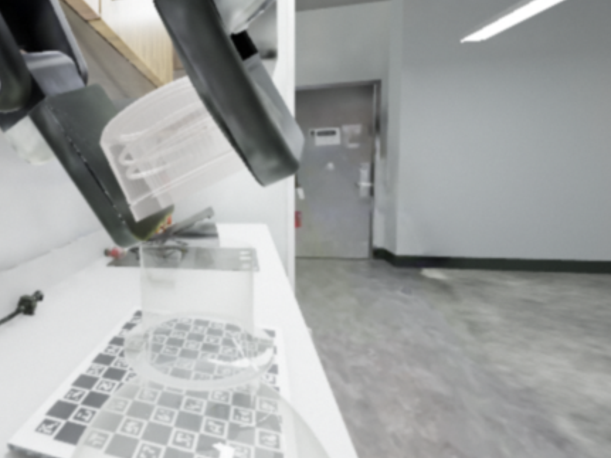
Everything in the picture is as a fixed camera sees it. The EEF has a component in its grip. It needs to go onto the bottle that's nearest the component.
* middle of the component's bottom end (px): [201, 189]
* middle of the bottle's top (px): [197, 333]
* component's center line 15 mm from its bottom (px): [170, 127]
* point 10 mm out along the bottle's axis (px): [196, 287]
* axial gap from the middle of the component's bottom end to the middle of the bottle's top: 30.4 mm
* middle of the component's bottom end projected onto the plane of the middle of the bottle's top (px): [204, 327]
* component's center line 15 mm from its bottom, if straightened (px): [200, 118]

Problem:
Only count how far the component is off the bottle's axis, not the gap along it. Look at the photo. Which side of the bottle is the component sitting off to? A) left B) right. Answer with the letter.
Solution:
B

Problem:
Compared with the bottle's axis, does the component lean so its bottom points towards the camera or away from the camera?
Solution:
towards

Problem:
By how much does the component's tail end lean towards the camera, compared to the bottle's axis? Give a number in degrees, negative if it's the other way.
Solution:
-3

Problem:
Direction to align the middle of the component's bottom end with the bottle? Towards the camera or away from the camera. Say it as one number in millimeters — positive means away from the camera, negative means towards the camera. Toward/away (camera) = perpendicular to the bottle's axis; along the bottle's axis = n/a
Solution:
-2.9

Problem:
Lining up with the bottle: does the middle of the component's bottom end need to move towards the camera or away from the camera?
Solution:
towards

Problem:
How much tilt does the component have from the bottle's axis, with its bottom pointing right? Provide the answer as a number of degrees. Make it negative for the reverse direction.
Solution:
+25

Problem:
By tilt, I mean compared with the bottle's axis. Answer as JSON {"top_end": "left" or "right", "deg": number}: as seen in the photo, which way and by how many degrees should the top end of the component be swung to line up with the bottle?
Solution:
{"top_end": "right", "deg": 25}
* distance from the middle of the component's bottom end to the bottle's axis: 3.3 mm
